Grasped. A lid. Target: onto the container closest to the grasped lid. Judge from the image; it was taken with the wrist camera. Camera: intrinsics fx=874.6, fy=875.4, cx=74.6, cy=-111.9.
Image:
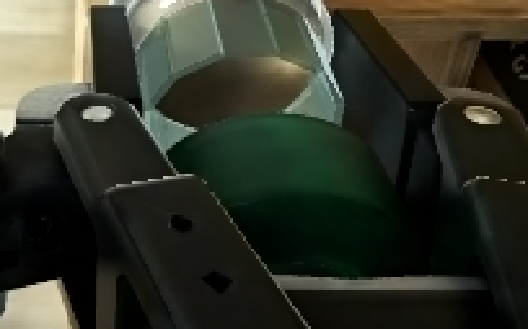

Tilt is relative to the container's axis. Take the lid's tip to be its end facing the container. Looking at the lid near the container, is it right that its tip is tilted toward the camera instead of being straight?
No
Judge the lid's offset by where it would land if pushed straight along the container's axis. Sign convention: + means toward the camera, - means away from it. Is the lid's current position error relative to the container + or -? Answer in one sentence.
The error is -.
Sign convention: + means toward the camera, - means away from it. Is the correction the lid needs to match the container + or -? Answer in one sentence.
The correction is +.
